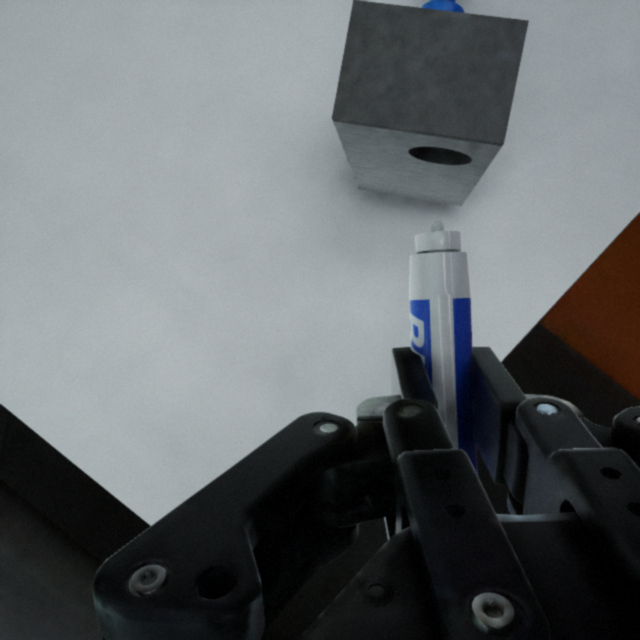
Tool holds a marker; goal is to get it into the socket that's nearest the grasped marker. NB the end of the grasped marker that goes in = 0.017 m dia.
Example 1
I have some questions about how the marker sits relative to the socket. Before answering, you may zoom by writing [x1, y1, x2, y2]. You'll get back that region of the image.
[270, 120, 610, 460]
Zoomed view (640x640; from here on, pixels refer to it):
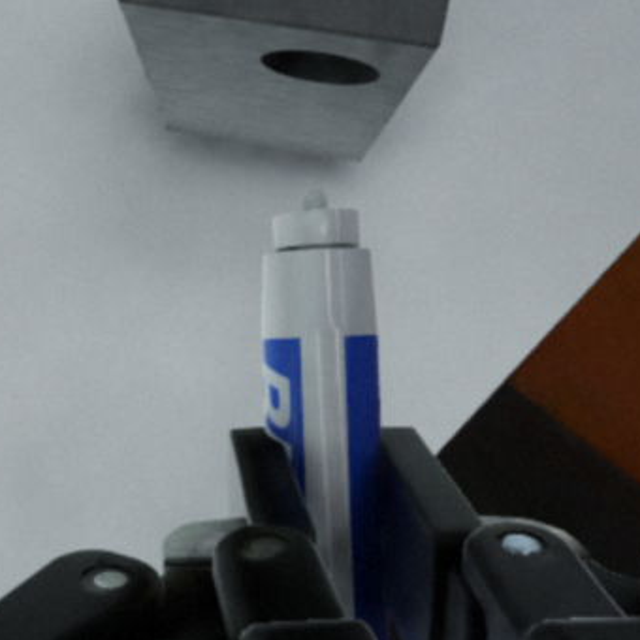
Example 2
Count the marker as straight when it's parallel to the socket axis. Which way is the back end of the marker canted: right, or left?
It's canted right.
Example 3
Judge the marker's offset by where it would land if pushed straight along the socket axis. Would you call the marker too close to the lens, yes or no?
Yes
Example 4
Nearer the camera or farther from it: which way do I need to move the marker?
Farther from it.
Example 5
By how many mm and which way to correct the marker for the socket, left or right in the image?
2.8 mm left
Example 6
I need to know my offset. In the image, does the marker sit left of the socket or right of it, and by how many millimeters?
Right of it, 2.8 mm
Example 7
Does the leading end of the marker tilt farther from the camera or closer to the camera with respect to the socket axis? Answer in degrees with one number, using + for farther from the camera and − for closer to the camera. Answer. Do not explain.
0
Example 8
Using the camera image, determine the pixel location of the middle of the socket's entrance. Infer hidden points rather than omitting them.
[319, 68]
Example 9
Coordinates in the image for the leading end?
[314, 189]
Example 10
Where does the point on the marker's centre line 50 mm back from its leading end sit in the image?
[326, 522]
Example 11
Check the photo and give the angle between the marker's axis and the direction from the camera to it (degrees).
82°
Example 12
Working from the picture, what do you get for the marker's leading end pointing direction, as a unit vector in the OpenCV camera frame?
[-0.04, -1.00, -0.02]
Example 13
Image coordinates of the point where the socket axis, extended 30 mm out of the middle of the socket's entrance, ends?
[282, 259]
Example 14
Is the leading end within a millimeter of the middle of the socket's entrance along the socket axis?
no
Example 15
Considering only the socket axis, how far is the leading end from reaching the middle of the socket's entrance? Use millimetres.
19.6 mm
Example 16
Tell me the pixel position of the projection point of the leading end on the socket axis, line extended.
[295, 193]
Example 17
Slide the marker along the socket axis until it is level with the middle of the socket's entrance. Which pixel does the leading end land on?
[340, 58]
